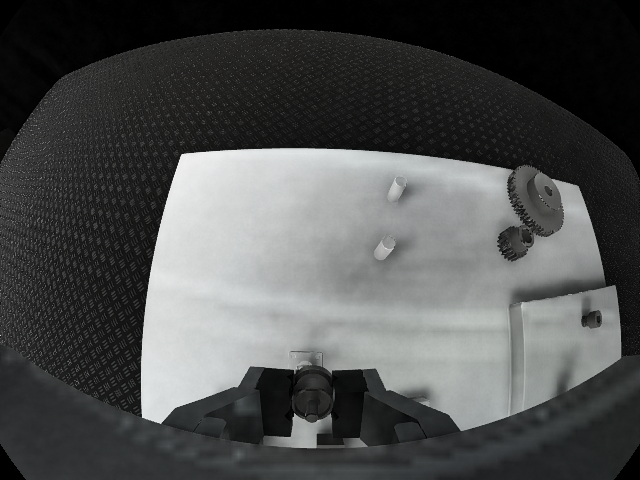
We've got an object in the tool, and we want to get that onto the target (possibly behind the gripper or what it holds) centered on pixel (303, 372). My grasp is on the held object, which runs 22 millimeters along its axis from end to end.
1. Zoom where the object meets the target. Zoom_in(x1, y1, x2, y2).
zoom_in(260, 330, 360, 430)
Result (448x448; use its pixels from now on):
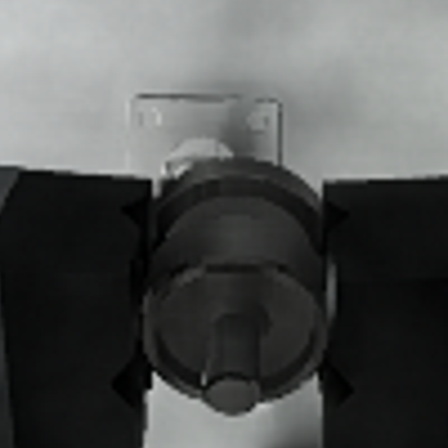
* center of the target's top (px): [196, 190]
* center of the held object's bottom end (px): [238, 233]
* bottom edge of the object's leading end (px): [239, 307]
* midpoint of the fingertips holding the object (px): [238, 248]
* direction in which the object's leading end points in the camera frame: [0.00, 0.02, 1.00]
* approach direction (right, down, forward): [-0.02, 0.36, 0.93]
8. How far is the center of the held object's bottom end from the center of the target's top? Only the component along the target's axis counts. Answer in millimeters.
Unclear from nearly end-on: about 18 to 32 mm. A look from the side would help.
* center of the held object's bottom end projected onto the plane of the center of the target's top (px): [240, 187]
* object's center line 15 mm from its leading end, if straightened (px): [237, 271]
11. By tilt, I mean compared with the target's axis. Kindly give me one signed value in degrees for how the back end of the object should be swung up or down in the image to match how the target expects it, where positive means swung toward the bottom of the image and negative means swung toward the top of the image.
-20°
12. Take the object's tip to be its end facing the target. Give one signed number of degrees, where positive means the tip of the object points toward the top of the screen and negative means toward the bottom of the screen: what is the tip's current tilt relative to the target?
20
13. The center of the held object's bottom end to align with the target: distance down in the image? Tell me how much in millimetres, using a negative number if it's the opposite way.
+0.4
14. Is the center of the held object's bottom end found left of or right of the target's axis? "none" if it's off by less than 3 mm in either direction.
right
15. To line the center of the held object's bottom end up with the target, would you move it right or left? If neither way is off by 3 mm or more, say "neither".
left
